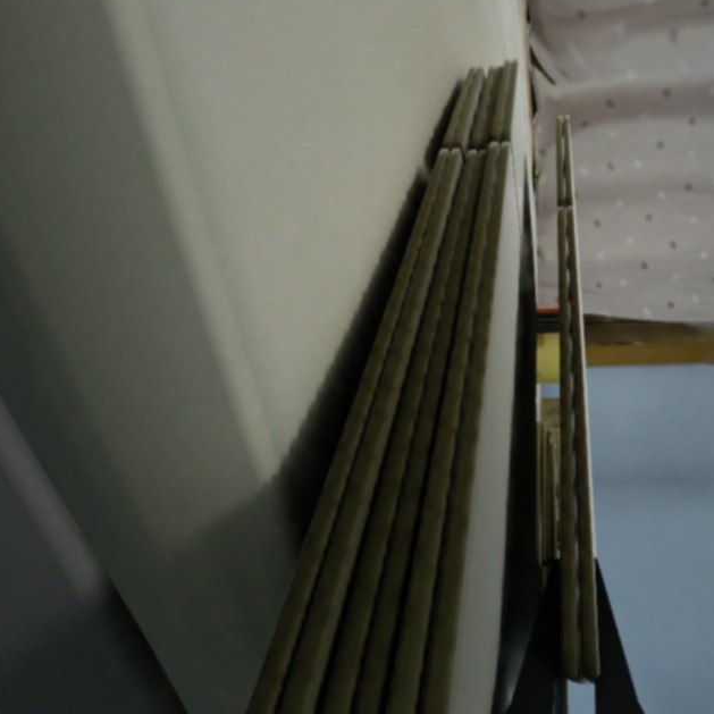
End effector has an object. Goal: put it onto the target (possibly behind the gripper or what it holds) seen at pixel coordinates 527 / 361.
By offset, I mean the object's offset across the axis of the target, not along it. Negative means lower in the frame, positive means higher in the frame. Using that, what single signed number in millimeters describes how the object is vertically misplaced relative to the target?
-9 mm

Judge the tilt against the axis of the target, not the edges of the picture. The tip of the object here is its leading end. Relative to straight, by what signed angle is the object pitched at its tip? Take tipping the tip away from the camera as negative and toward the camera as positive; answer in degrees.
-5°

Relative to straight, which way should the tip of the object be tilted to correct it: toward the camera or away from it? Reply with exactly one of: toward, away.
toward

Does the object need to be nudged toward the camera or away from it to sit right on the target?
Toward it

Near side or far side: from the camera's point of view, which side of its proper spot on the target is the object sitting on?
Far side
